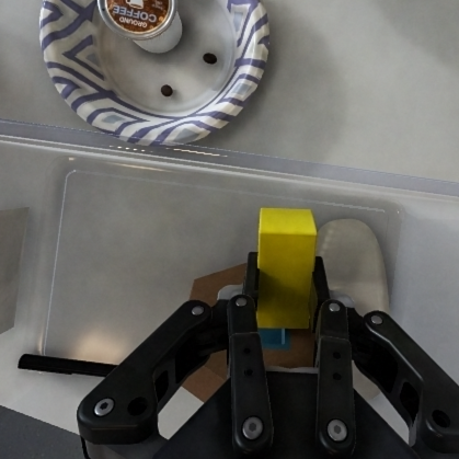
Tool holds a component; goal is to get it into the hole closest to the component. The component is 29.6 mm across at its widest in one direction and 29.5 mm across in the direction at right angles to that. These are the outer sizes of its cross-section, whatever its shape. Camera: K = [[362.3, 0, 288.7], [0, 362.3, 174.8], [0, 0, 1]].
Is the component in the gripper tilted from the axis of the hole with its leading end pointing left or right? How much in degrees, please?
right, 6°
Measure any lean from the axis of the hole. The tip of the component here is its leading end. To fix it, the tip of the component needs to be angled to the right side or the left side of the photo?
It needs to be angled to the left side.
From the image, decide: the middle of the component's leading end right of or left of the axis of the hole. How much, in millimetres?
right, 14.5 mm
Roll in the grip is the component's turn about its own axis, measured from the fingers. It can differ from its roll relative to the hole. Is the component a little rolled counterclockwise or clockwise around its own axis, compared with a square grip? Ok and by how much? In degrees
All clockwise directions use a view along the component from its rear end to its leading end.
counterclockwise, 1°
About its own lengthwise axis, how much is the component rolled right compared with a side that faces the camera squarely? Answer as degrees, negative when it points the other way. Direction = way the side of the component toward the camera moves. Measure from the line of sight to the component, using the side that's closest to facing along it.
4
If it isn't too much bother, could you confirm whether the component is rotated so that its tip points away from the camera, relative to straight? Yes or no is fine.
No
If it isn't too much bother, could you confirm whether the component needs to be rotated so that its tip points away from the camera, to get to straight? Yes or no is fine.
Yes
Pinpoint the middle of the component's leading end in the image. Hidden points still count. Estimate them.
(281, 311)
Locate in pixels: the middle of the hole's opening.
(255, 315)
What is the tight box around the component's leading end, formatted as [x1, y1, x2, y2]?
[255, 294, 308, 329]
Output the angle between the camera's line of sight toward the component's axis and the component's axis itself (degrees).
50°
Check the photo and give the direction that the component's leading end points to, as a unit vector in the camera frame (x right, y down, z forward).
[-0.06, 0.94, 0.33]
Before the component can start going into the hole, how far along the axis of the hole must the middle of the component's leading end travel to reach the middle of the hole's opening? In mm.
7.7 mm
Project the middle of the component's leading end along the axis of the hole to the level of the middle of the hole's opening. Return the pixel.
(279, 319)
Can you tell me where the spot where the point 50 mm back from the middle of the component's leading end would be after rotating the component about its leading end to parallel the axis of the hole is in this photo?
(294, 249)
